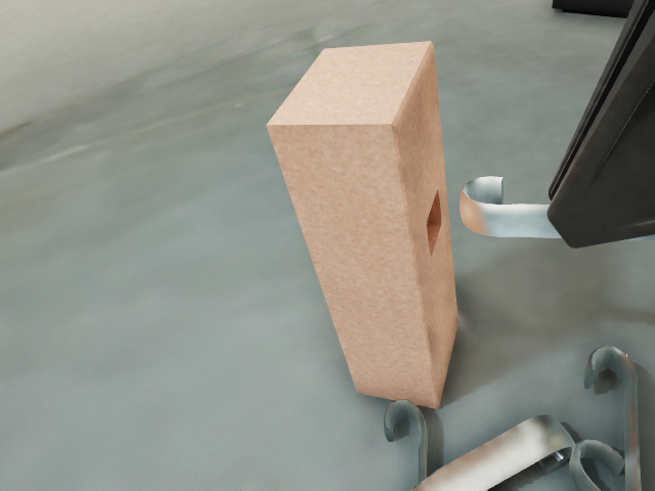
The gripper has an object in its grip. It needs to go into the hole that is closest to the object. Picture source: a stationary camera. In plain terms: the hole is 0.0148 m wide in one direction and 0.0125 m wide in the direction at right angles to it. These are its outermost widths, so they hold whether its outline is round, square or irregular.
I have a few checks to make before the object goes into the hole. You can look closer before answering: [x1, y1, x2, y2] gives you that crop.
[390, 100, 600, 310]
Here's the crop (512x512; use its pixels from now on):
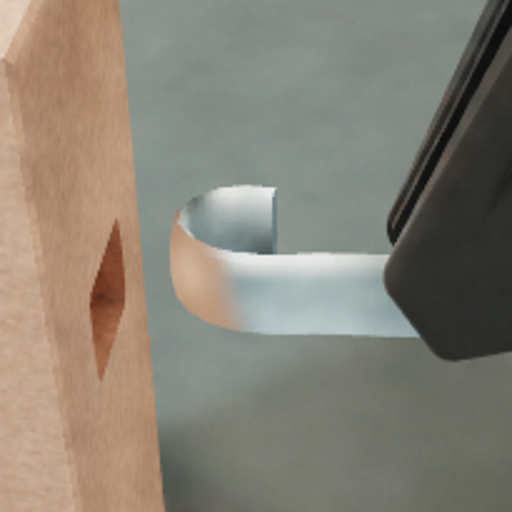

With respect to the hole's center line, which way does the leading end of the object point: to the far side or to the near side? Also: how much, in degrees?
Near side, 0.6 degrees

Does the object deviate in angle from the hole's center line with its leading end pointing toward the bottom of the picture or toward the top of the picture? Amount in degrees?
Down, 1.0 degrees

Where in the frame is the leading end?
[172, 254]

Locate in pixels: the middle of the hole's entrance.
[108, 299]

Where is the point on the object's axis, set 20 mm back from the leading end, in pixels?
[377, 261]

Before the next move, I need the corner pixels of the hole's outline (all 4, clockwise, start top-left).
[118, 210], [126, 297], [99, 389], [88, 302]

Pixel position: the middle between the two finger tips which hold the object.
[411, 293]

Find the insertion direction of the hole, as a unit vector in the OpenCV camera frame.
[-0.92, -0.08, 0.39]

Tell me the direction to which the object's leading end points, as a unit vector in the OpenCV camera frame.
[-0.92, -0.07, 0.39]

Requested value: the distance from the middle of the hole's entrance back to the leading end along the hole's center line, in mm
6.2 mm

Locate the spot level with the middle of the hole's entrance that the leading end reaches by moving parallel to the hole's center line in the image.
[113, 251]
